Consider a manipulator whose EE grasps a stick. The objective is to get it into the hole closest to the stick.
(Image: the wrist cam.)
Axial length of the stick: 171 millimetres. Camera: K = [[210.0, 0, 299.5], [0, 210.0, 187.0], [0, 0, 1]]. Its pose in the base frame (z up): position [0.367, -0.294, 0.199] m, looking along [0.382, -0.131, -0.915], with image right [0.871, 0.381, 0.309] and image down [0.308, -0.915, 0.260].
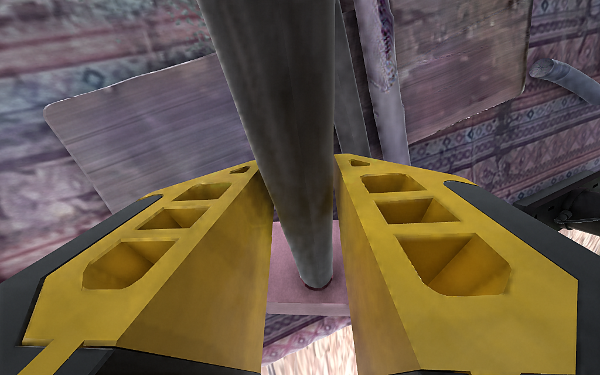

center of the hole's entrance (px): (316, 272)
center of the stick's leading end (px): (316, 270)
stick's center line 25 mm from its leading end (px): (313, 256)
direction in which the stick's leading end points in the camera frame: [0.12, 0.63, 0.77]
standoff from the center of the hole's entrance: 9.3 mm
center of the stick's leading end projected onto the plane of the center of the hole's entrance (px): (317, 275)
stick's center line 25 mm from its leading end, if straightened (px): (312, 253)
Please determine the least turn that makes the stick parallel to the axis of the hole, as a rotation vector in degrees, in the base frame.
[-3, -3, 0]
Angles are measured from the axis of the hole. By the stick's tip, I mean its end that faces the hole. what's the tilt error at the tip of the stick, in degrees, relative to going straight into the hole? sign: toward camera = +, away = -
-3°
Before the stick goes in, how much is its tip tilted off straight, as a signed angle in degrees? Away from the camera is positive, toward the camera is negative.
+3°
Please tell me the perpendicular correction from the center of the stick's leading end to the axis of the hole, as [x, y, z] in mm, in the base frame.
[-0.4, 0.7, -1.6]
